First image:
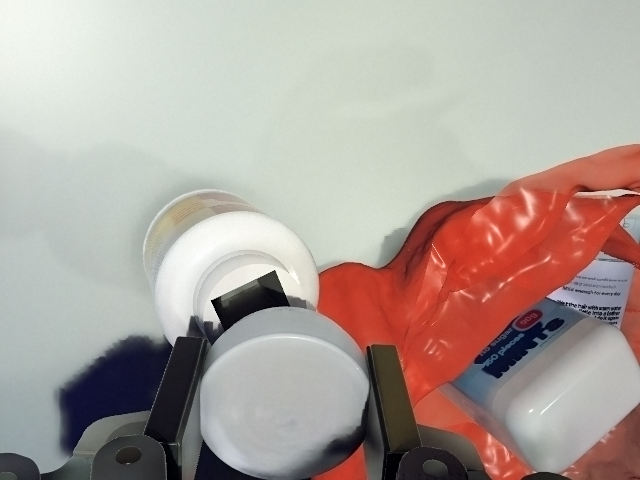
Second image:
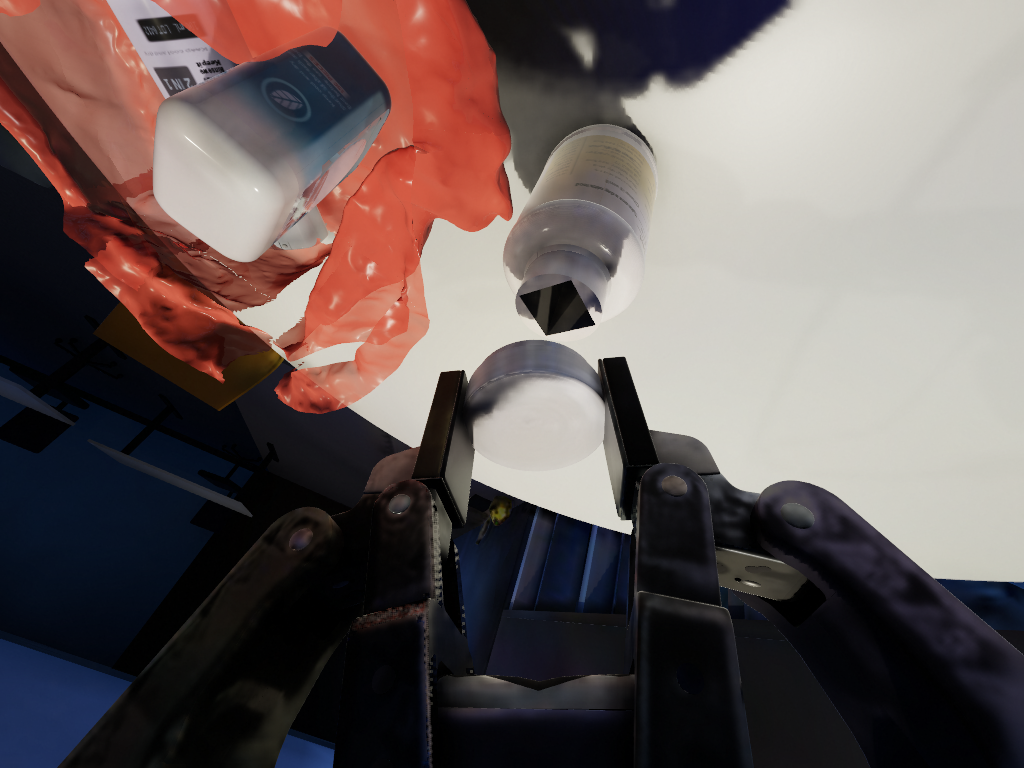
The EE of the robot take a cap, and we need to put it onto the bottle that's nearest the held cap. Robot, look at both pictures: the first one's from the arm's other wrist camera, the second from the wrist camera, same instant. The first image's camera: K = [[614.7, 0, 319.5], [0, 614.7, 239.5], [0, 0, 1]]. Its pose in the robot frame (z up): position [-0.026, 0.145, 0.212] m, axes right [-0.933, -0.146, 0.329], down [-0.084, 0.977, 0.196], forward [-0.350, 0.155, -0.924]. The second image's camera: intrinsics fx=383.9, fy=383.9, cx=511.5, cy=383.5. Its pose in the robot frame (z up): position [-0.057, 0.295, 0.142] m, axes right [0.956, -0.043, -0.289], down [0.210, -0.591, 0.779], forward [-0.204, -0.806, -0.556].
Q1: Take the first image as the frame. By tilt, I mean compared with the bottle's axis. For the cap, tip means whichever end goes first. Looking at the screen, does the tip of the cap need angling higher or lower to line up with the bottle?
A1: Lower

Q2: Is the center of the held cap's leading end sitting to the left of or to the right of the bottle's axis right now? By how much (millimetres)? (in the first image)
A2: Left, 1.8 mm

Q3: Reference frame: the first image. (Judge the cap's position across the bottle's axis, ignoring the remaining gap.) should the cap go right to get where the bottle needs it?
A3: yes

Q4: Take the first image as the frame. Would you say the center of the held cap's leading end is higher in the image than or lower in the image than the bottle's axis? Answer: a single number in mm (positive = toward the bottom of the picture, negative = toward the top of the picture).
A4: 2.2

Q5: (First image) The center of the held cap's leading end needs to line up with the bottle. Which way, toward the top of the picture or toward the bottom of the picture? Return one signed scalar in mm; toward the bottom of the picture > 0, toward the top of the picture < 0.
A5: -2.2

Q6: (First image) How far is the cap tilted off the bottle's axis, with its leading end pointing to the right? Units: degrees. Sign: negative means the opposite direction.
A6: 16

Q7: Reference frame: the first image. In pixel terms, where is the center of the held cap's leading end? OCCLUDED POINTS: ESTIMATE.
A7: (285, 372)

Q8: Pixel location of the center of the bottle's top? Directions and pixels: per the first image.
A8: (256, 315)

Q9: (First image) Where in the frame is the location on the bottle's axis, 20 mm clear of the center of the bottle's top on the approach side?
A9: (273, 337)

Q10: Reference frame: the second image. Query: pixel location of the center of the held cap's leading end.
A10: (534, 389)

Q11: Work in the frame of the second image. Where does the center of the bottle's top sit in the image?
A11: (557, 310)

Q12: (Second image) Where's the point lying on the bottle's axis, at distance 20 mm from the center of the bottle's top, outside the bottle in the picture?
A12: (543, 351)

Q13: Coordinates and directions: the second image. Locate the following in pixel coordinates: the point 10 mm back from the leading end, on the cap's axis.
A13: (534, 413)

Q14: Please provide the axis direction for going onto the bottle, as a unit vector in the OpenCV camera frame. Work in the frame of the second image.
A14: [0.29, -0.78, 0.56]

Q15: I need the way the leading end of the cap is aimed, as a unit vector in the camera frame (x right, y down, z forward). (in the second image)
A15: [0.04, -0.66, 0.75]

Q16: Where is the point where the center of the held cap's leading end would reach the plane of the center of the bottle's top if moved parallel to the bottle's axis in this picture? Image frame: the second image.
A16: (561, 306)

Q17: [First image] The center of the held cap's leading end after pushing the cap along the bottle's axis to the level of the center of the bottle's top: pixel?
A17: (250, 322)

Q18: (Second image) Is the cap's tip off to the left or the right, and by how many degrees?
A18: The left, 12°

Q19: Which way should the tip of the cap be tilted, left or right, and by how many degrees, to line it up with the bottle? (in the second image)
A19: Right, 12 degrees

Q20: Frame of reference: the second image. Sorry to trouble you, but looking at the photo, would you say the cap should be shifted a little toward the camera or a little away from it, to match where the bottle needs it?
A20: away

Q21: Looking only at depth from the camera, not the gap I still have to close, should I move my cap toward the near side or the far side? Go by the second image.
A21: Toward the far side.
